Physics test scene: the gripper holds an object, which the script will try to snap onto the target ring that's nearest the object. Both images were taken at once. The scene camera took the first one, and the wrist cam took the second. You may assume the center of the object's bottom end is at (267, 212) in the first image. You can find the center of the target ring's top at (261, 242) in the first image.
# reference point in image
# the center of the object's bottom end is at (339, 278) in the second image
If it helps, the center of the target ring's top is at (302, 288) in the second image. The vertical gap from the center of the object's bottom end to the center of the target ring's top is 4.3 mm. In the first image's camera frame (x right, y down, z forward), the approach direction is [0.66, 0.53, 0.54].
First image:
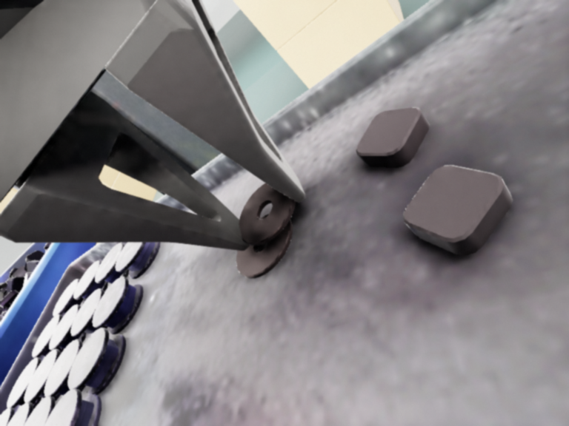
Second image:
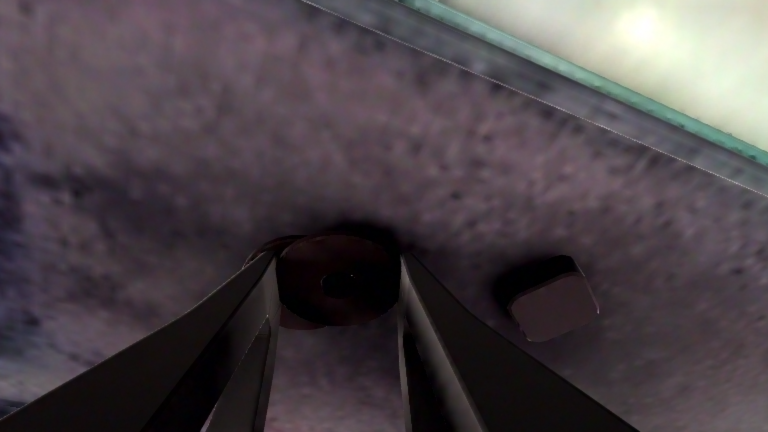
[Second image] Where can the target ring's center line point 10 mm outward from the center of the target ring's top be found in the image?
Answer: (298, 319)
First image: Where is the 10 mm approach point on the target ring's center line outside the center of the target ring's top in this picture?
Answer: (243, 229)
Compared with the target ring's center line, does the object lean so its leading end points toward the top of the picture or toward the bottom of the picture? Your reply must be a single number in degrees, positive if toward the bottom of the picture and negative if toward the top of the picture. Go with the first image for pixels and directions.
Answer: -3
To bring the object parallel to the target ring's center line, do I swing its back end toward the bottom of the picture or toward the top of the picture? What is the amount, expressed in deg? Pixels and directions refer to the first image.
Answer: 3 degrees up
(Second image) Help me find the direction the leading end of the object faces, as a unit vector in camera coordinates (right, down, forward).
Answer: [-0.04, -0.63, 0.78]
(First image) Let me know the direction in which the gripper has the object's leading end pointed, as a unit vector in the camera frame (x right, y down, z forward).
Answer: [0.64, 0.47, 0.60]
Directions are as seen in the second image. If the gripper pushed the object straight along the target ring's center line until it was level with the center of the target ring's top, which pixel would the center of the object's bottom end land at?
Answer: (340, 266)
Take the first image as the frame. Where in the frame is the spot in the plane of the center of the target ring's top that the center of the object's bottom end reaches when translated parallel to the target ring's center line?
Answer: (275, 218)
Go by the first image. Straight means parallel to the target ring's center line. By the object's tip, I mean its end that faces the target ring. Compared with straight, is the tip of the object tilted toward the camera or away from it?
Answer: The tip is tilted 5° away from the camera.
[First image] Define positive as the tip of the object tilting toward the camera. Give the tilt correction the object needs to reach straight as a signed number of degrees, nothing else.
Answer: 5
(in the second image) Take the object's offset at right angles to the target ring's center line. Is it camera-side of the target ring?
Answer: Yes.
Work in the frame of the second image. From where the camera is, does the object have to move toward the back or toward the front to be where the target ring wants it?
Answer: back
